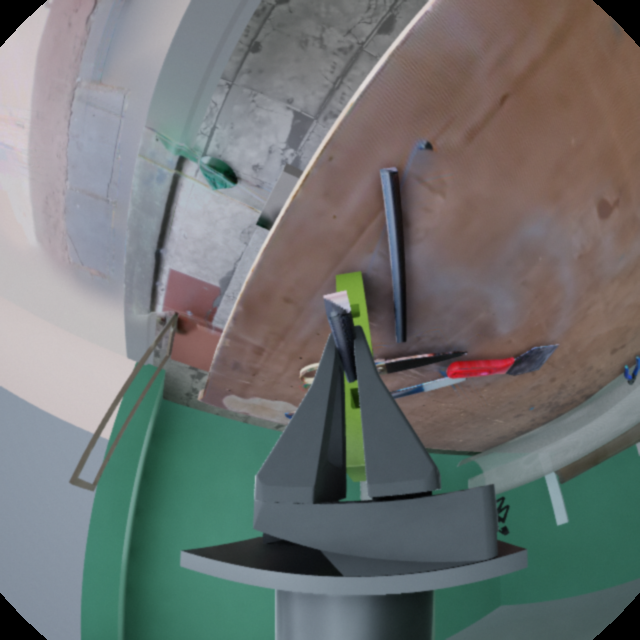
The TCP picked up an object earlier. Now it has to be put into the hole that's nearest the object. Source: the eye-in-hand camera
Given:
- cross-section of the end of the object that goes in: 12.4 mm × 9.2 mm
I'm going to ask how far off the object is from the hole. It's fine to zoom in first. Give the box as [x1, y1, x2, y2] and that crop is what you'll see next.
[290, 290, 430, 430]
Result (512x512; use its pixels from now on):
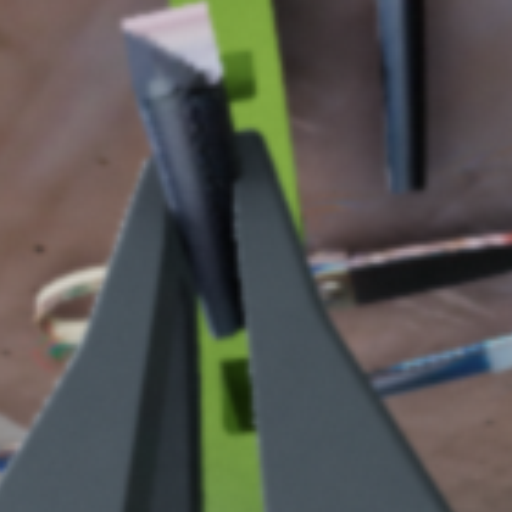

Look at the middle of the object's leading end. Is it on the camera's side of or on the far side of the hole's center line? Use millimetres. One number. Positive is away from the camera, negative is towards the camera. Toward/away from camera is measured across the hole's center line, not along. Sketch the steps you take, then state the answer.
Leading end at [235, 300], hole at [254, 393]
Gap along the axis ≈ 31.8 mm
Pushed straight in, it lands at [257, 393]
Its miss has a component of 0.5 px towards the camera
Scale that way ≈ 5.14 px/mm
Offset = 0.5 / 5.14 = 0.1 mm
Answer: -0.1

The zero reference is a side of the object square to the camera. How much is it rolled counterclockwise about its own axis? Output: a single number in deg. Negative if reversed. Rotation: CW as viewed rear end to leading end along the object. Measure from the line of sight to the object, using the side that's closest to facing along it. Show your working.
Across its leading end, its midline runs from [204, 307] to [266, 294]
Square to the camera, that would run from [205, 308] to [265, 293]
So it's rolled about 2° clockwise
Answer: -2

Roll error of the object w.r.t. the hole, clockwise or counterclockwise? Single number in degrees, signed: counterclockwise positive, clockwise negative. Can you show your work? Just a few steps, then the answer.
Across its leading end, its midline runs from [204, 307] to [266, 294]
Matched to the hole, that would run from [204, 304] to [266, 297]
So it's rolled about 6° counterclockwise
Answer: 6

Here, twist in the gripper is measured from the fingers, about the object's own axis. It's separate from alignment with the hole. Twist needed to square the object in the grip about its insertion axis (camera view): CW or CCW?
CW

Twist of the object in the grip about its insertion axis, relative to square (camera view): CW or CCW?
CCW

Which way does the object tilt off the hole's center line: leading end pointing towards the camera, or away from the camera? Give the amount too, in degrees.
away, 2 degrees

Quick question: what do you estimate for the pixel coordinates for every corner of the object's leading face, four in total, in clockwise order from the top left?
[198, 273], [258, 260], [273, 328], [210, 341]

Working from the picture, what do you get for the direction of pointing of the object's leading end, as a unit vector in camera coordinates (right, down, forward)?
[0.21, 0.62, 0.76]

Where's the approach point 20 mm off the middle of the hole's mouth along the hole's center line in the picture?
[240, 339]

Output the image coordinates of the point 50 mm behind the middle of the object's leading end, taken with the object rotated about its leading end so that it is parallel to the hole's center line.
[178, 69]
